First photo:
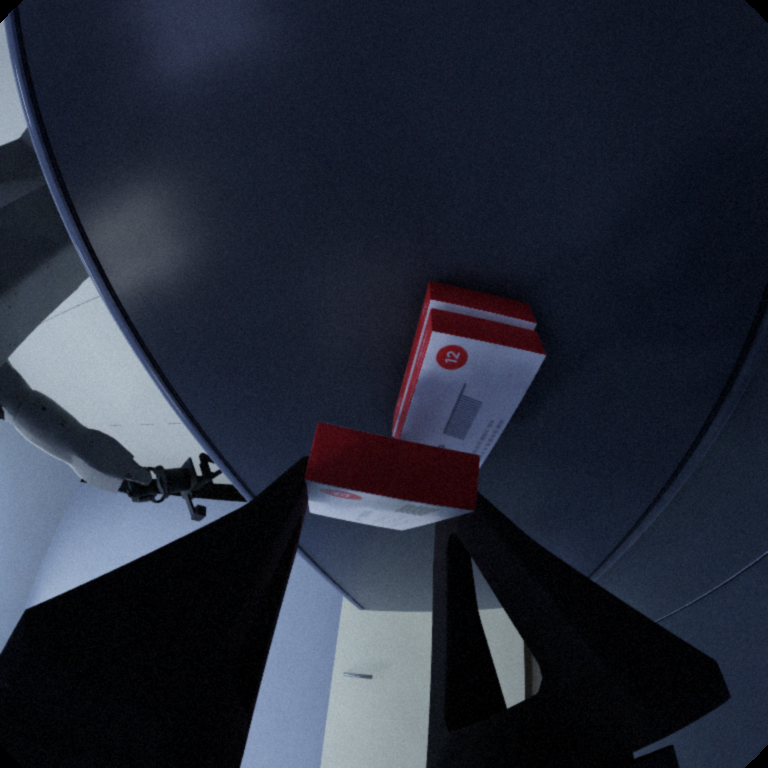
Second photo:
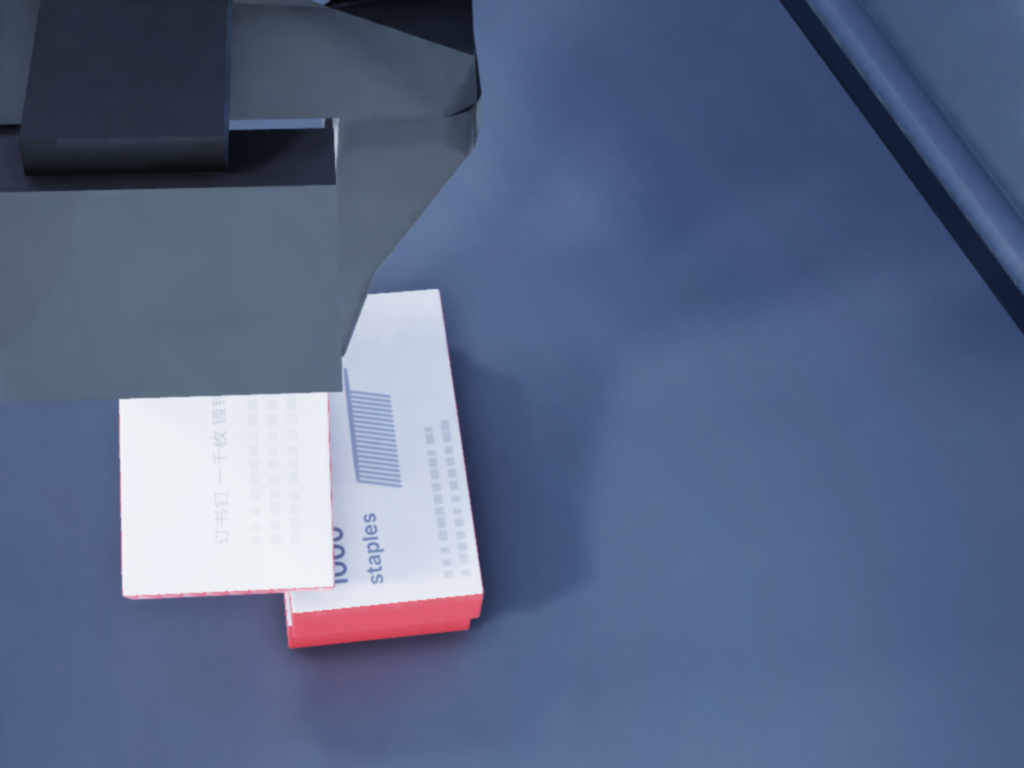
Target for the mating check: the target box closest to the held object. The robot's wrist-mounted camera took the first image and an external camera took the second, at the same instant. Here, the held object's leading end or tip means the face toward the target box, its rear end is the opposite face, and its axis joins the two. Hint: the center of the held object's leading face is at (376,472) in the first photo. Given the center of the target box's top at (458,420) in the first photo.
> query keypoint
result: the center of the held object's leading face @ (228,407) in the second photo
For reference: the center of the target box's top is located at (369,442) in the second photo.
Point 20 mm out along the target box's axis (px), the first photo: (462,468)
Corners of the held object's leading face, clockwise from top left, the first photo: (318,420), (480,454), (407,498), (316,480)
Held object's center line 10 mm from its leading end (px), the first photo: (370,504)
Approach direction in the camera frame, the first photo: [0.08, -0.69, 0.72]
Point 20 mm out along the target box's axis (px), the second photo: (370,395)
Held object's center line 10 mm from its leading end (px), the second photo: (225,399)
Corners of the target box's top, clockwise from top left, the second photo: (260,299), (441,285), (486,595), (290,616)
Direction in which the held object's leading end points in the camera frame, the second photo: [-0.09, 0.15, 0.98]
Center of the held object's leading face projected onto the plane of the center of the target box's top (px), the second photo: (235,464)
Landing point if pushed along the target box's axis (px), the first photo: (383,412)
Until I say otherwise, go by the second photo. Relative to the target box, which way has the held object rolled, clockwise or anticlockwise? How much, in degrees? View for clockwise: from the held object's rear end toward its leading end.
Clockwise, 4 degrees
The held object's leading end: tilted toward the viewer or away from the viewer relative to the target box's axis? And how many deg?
Away, 19 degrees
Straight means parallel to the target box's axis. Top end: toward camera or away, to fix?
away
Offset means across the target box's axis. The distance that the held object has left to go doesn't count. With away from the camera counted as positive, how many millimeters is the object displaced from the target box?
-4 mm
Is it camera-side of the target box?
Yes.
